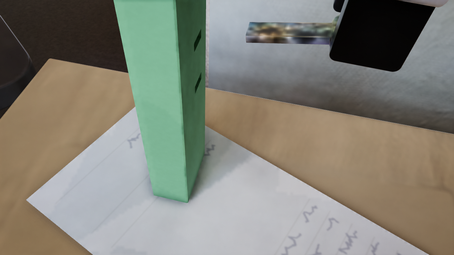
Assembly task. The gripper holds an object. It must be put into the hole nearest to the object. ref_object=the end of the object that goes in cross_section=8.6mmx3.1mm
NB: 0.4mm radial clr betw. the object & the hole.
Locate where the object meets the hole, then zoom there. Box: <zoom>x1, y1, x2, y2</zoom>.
<zoom>150, 0, 330, 180</zoom>
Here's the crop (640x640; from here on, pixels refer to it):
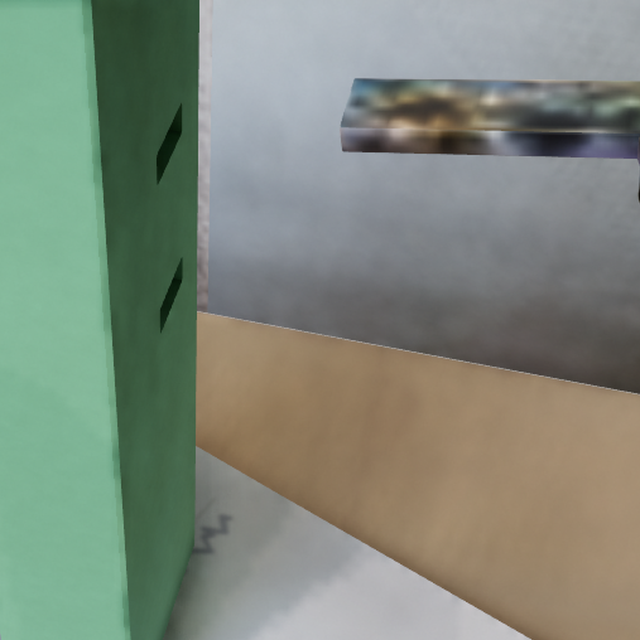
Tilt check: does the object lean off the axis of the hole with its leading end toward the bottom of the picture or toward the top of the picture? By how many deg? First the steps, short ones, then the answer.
Leading end at (347, 114)
20 mm back along its center line: (549, 118)
If it were straight, that would be at (544, 150)
The difference has a component of 31.1 px toward the top of the picture
At about 10.52 px/mm, that's 31.1 / 10.52 = 3.0 mm
Its back end leans asin(3.0 / 20) = 9° that way, so its leading end points toward the bottom of the picture
So: 9 degrees down
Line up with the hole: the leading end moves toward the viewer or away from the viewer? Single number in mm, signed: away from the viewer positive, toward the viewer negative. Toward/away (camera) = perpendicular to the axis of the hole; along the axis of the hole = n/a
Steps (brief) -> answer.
Leading end at (347, 114), hole at (169, 143)
Gap along the axis ≈ 17.3 mm
Pushed straight in, it lands at (183, 84)
Its miss has a component of 4.1 px away from the viewer
Scale that way ≈ 2.18 px/mm
Offset = 4.1 / 2.18 = 1.9 mm
So: -1.9
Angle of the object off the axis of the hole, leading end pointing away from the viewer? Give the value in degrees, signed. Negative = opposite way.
7
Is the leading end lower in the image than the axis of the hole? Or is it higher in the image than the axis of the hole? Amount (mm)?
6.0 mm higher
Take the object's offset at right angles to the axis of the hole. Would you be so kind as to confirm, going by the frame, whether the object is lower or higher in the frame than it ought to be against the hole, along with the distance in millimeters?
Higher, 6.0 mm
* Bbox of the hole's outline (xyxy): [156, 101, 182, 187]
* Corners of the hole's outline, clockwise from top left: (181, 101), (182, 132), (157, 187), (156, 155)
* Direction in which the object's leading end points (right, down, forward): [-0.97, -0.08, 0.25]
